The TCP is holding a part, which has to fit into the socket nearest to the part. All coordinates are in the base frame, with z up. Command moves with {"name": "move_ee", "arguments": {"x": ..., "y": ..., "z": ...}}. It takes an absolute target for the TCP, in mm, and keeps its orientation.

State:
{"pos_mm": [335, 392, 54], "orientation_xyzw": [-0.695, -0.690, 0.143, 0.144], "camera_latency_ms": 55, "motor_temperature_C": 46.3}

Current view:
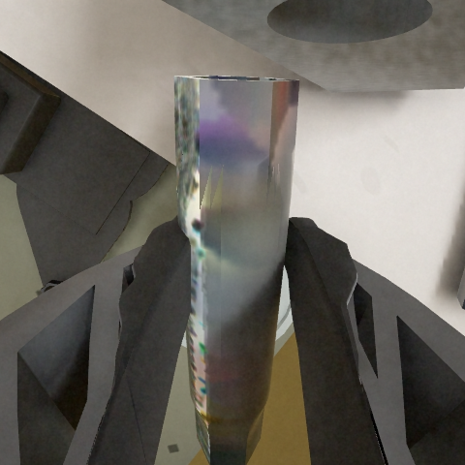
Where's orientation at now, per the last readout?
[-0.695, -0.690, 0.143, 0.144]
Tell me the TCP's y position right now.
392 mm
